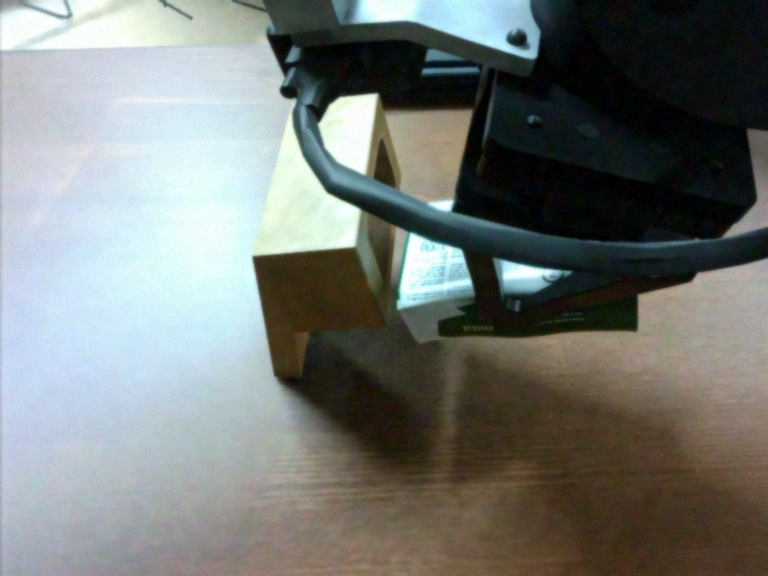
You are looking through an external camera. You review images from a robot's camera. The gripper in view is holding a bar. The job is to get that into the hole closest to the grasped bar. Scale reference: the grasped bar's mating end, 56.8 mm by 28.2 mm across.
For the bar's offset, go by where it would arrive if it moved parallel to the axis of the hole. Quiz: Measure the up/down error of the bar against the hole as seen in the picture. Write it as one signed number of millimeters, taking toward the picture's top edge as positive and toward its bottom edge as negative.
-27 mm

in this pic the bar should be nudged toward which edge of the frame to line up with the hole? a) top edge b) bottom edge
a

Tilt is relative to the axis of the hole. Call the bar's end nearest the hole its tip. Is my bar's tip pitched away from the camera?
Yes.

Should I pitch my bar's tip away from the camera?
No.
